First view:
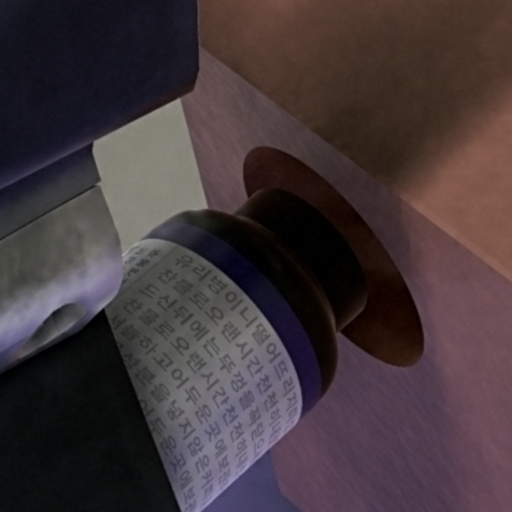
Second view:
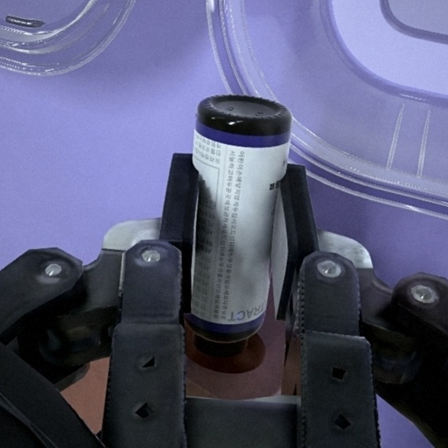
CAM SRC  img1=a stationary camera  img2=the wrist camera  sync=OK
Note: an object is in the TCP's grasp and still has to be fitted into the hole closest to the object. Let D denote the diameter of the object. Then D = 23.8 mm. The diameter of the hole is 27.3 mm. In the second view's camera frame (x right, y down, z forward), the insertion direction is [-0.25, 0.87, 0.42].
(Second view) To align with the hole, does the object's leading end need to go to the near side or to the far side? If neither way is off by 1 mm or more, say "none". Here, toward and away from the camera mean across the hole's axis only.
far side
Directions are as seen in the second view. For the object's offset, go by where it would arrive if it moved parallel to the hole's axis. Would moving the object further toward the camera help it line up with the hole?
No
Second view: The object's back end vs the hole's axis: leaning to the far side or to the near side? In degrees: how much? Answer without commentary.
near side, 1°
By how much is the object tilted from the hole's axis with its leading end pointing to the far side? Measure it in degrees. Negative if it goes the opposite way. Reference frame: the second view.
1
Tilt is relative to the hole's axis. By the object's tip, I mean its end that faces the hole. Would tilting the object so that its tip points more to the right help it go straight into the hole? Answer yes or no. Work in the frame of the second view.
no
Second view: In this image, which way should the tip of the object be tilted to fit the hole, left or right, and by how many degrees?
Left, 8 degrees
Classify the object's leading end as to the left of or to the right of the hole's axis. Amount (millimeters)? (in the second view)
0 mm
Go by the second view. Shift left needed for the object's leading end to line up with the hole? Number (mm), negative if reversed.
0
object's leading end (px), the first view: (307, 252)
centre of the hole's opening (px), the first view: (332, 257)
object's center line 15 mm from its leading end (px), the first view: (206, 342)
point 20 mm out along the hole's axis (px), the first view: (182, 373)
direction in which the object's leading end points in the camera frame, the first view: [0.67, -0.56, 0.49]
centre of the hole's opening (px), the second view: (221, 342)
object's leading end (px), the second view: (220, 340)
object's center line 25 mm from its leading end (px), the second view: (228, 266)
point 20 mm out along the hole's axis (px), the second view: (237, 286)
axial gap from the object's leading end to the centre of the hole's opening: 2 mm
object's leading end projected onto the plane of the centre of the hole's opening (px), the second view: (218, 346)
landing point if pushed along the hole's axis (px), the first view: (325, 239)
